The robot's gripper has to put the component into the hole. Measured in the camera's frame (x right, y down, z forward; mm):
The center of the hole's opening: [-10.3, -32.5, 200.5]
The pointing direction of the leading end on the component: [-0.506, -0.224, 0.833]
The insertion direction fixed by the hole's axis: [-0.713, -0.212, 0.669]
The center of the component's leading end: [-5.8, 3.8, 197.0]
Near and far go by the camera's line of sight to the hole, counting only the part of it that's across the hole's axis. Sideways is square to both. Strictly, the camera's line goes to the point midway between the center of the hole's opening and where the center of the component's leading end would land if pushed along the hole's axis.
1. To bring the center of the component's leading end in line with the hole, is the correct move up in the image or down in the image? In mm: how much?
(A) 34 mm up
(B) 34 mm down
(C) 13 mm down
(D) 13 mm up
A

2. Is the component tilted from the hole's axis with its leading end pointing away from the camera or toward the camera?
Away

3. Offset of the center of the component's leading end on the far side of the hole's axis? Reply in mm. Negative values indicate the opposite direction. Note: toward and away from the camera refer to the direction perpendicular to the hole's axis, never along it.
4
